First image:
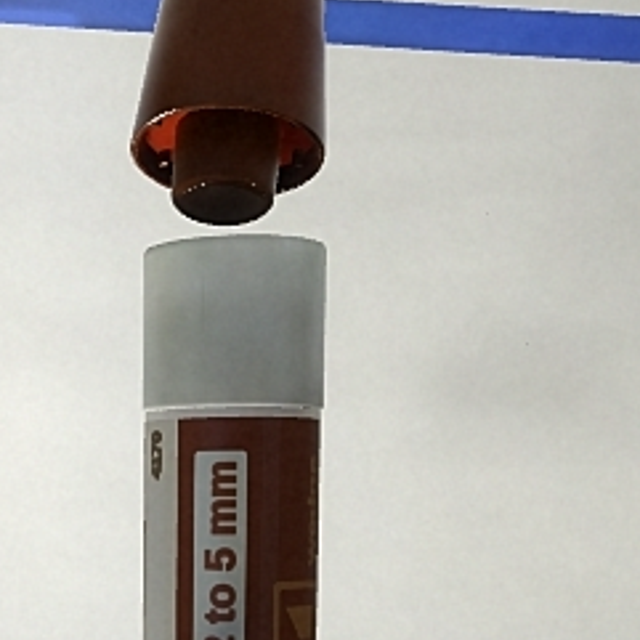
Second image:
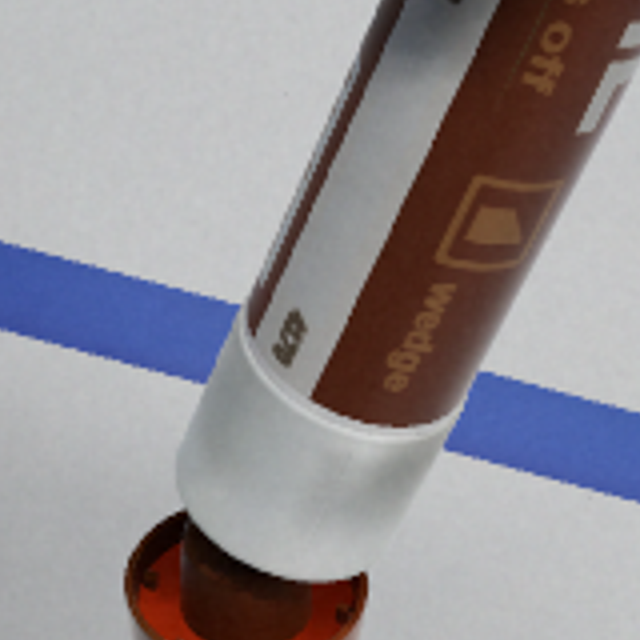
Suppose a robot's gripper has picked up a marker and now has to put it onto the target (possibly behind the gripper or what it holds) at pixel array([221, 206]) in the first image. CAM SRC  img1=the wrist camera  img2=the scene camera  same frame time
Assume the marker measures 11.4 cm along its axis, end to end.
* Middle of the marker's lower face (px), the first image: (234, 248)
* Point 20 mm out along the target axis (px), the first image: (201, 399)
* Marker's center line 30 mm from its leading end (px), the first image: (230, 552)
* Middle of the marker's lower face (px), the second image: (285, 496)
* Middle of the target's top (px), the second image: (248, 533)
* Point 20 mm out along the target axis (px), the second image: (252, 338)
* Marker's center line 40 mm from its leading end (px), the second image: (476, 102)
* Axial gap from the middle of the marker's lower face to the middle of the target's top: 3.2 mm
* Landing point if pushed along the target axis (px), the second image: (284, 525)
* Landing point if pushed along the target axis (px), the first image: (237, 218)

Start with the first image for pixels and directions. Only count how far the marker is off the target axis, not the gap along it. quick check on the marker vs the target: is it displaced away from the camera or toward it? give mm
away from the camera, 2.3 mm

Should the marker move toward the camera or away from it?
toward

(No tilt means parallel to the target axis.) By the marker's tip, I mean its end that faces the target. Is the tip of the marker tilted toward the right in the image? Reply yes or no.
no

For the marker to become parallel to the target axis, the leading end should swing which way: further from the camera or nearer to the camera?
Further

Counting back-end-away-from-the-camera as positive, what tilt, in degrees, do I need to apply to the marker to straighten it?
-17 degrees
